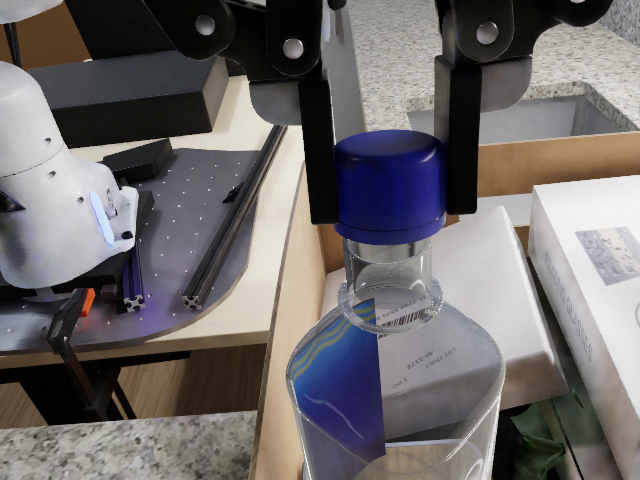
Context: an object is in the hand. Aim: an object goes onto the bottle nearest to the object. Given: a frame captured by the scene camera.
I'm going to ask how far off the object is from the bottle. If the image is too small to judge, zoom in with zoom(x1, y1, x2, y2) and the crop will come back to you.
zoom(260, 70, 480, 290)
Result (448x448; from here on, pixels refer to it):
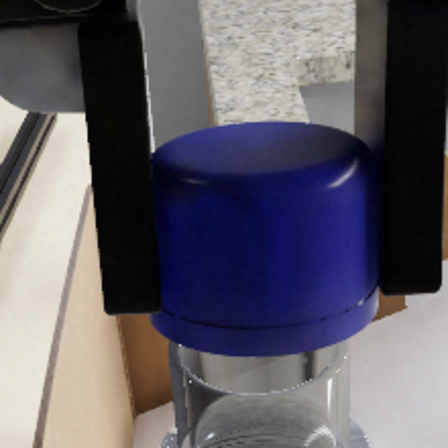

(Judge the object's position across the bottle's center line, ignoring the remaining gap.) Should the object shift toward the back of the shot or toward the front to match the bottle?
Toward the back

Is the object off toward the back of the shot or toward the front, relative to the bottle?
Toward the front

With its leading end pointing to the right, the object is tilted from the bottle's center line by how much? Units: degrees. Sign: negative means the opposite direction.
-1

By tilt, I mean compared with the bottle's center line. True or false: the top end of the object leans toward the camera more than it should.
False
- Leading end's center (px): [261, 307]
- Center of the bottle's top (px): [257, 344]
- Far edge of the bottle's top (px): [255, 295]
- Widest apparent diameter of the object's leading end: 228 px
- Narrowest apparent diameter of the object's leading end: 94 px
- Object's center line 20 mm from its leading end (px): [256, 163]
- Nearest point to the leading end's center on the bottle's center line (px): [255, 301]
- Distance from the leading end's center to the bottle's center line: 2 mm
